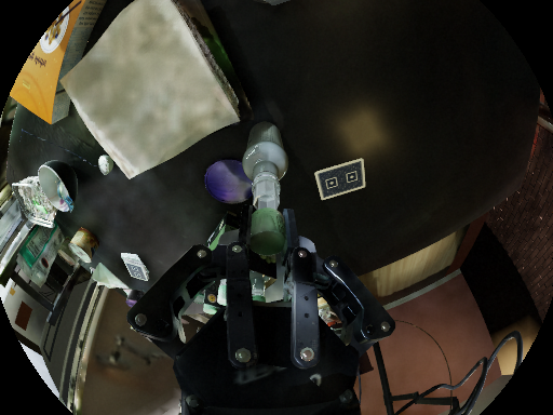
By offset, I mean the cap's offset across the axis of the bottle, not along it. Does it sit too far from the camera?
Yes.
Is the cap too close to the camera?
No.
